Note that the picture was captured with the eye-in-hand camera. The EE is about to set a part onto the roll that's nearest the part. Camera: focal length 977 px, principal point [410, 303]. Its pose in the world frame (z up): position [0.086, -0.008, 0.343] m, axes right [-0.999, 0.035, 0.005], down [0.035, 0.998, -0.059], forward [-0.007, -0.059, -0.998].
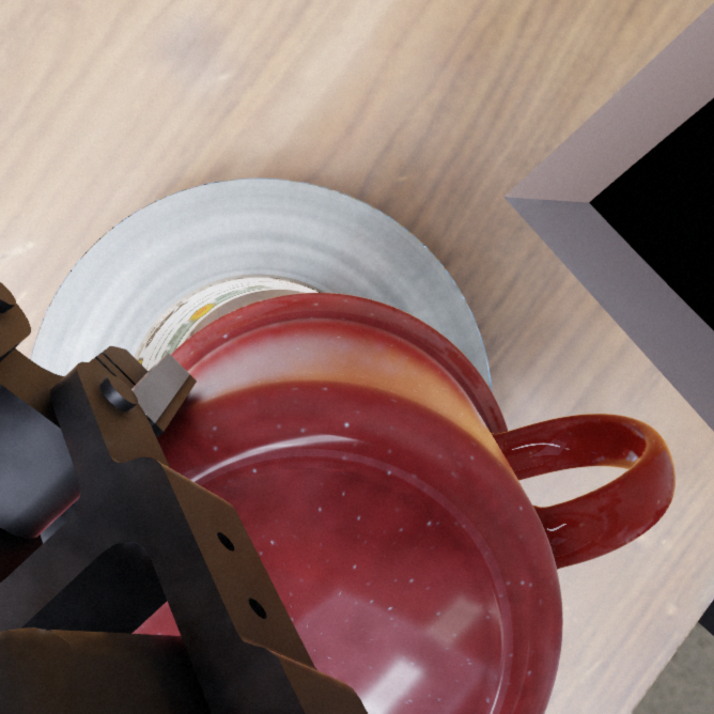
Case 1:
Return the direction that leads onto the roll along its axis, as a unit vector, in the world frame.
[0.00, 0.00, -1.00]
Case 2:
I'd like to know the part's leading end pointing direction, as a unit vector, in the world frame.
[0.06, -0.18, -0.98]
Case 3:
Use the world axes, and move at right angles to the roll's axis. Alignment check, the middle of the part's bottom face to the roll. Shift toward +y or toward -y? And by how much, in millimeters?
-y, 16.3 mm
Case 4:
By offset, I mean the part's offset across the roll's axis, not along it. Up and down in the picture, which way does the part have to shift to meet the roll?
Up
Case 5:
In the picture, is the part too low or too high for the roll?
It's too low in the picture.
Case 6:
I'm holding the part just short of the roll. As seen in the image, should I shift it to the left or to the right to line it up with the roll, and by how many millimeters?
To the left, 25.0 mm
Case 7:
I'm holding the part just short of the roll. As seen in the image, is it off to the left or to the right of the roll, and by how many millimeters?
To the right, 25.0 mm
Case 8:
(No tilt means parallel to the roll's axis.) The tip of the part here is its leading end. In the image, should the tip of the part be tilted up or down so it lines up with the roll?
down
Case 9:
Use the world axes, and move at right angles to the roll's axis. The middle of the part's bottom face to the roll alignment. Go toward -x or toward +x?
+x
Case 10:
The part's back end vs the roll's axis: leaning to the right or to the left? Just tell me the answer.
Right
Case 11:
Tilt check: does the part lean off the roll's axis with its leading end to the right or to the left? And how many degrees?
Left, 3.9°
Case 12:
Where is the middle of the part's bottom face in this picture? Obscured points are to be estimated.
[319, 488]
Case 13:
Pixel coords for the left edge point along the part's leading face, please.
[117, 492]
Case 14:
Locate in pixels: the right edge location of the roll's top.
[488, 407]
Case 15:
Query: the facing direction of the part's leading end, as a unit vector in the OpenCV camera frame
[-0.07, -0.12, 0.99]
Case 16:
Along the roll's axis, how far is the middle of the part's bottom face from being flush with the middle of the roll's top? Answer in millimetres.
Can't tell exactly from nearly end-on: roughly 48 to 79 mm. A side view would help.
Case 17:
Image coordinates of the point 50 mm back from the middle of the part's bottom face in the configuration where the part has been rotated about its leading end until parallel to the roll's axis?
[294, 524]
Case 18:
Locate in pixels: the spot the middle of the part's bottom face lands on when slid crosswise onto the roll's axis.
[211, 421]
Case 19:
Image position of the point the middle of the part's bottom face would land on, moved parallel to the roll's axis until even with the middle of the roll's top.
[338, 459]
